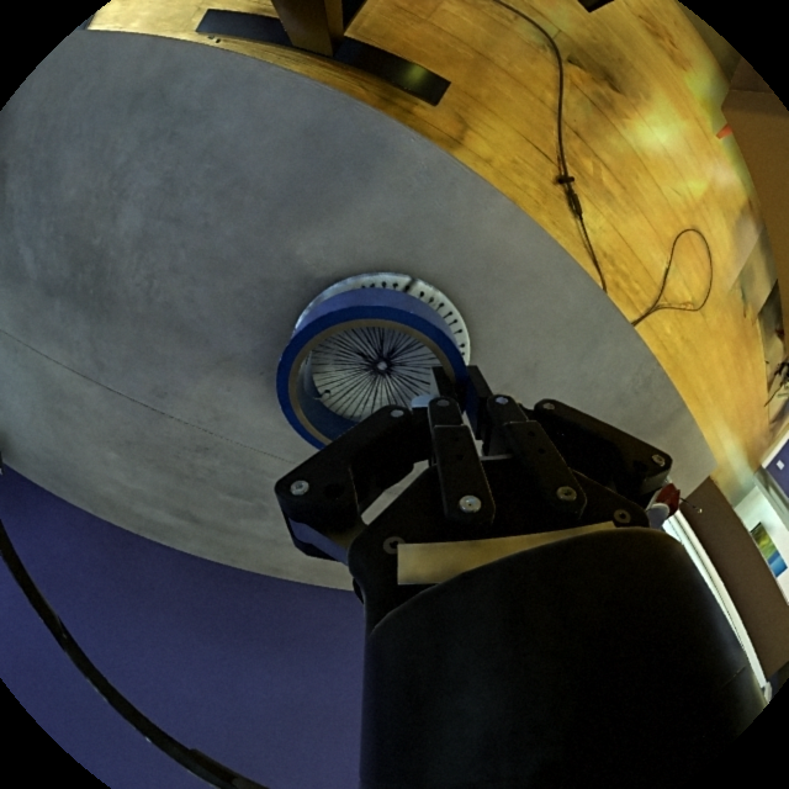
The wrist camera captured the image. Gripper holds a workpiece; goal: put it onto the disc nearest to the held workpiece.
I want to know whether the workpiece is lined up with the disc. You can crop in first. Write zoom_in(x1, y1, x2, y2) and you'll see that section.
zoom_in(160, 200, 490, 530)
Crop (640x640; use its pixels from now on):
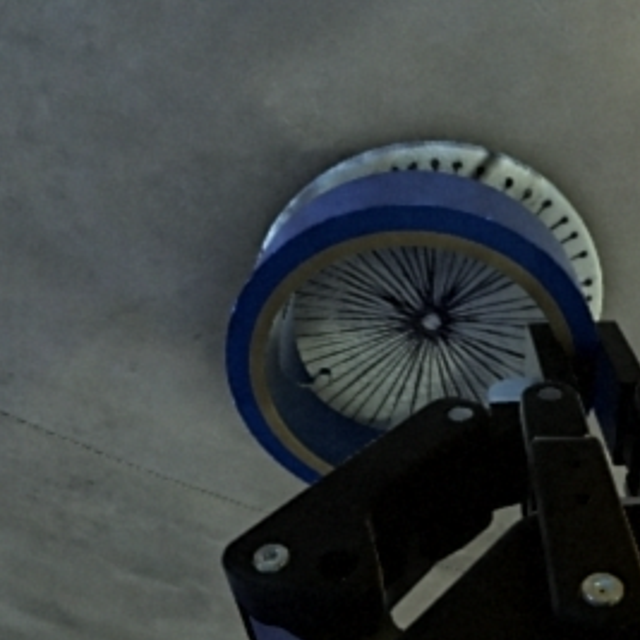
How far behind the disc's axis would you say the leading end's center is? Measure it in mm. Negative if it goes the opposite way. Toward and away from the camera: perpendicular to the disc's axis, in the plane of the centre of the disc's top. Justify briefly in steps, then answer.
Leading end at (414, 333), disc at (429, 321)
Gap along the axis ≈ 6.6 mm
Pushed straight on, it lands at (413, 320)
Its miss has a component of 2.8 px toward the viewer
Scale that way ≈ 2.93 px/mm
Offset = 2.8 / 2.93 = 1.0 mm
Answer: -1.0
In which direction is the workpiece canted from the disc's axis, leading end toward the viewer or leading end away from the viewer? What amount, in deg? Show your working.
If it were straight, the workpiece would be seen about 33° from end-on
It's seen about 32° from end-on
Its back end leans 33 - 32 = 1° toward the viewer, so its leading end points away from the viewer
Answer: 1° away
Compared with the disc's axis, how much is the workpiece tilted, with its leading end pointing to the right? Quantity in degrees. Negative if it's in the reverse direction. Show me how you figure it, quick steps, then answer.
Leading end at (414, 333)
20 mm back along its center line: (412, 374)
If it were straight, that would be at (420, 375)
The difference has a component of 8.1 px to the left
At about 3.93 px/mm, that's 8.1 / 3.93 = 2.1 mm
Its back end leans asin(2.1 / 20) = 6° that way, so its leading end points to the right
Answer: +6
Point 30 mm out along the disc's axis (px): (440, 383)
